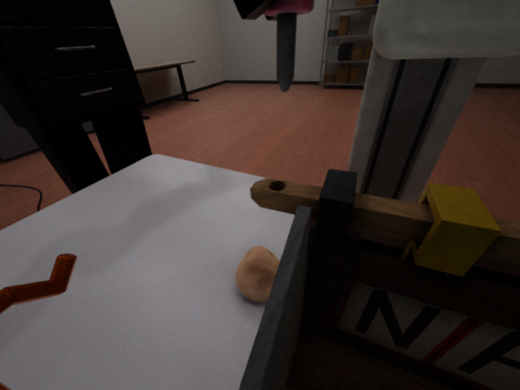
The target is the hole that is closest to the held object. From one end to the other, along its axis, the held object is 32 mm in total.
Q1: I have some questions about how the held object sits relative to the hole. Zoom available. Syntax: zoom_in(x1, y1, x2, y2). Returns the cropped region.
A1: zoom_in(200, 0, 480, 280)
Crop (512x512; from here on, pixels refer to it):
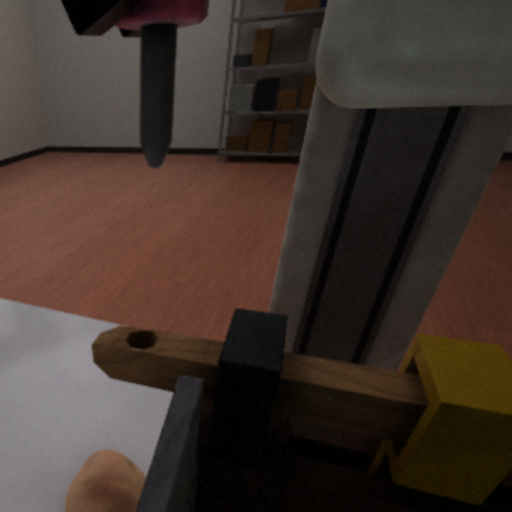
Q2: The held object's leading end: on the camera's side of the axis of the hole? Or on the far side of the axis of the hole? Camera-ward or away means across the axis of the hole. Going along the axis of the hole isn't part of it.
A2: far side
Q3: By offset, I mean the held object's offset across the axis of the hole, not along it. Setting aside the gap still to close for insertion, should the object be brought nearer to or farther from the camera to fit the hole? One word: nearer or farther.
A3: nearer
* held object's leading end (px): (155, 167)
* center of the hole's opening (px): (142, 339)
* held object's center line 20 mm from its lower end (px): (159, 16)
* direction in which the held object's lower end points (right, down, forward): [0.04, 0.82, 0.57]
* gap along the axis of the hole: 32.2 mm
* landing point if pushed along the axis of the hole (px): (153, 324)
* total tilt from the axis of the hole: 1°
